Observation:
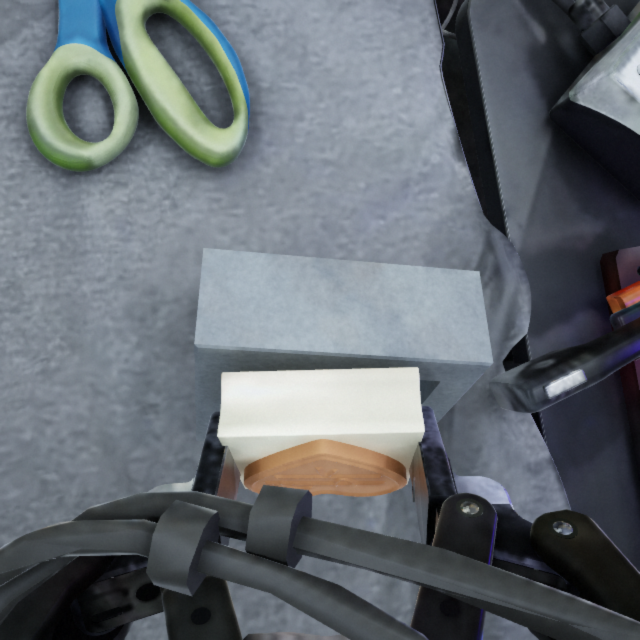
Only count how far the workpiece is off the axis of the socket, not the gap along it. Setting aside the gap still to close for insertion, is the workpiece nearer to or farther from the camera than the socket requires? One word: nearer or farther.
nearer
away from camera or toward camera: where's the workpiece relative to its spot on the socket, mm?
toward camera, 17 mm
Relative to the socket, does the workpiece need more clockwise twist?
Yes.
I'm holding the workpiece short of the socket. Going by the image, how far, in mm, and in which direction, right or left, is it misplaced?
4 mm, left
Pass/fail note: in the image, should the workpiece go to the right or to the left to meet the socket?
To the right
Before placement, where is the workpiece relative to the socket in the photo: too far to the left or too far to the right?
It's too far to the left.
